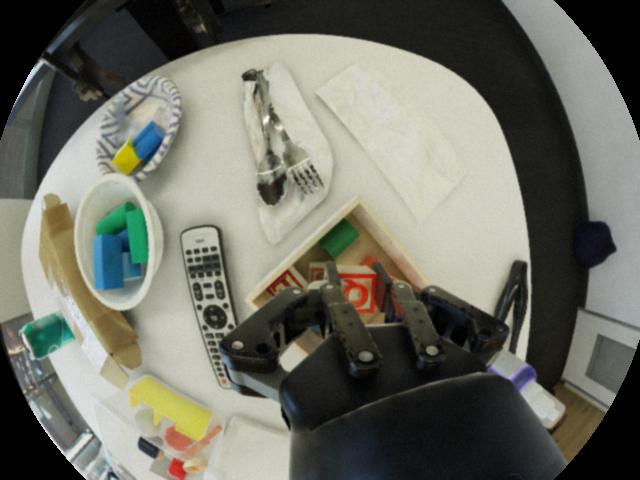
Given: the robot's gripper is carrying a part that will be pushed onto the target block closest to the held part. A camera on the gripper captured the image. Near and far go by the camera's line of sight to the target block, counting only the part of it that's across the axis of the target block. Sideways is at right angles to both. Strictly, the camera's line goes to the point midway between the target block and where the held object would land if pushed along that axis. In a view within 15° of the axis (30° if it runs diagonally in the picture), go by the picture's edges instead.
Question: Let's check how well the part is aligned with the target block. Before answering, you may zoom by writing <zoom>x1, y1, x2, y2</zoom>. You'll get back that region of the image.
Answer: <zoom>270, 210, 390, 330</zoom>
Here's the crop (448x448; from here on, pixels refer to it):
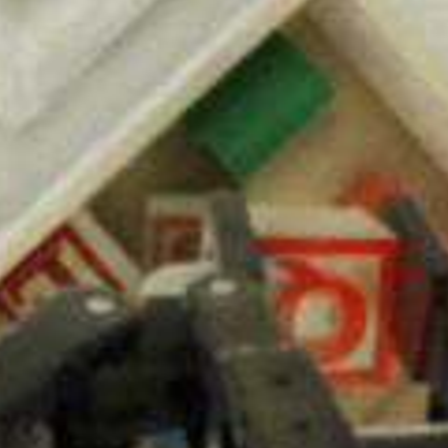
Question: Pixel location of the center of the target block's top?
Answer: (205, 271)
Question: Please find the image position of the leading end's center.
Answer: (291, 274)
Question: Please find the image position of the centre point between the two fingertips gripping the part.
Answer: (307, 234)
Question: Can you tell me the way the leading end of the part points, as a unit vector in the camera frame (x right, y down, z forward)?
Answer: [-0.05, -0.07, 1.00]
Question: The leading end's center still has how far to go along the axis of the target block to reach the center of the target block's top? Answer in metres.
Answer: Hard to tell at this size: roughly 0.027 to 0.050 m. A closer look would help.
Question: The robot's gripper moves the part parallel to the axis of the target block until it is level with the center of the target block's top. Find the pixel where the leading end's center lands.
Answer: (269, 239)
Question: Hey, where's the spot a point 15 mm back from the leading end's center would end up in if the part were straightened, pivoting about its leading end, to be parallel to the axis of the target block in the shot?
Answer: (304, 292)
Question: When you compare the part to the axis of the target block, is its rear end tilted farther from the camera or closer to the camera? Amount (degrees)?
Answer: 0 degrees
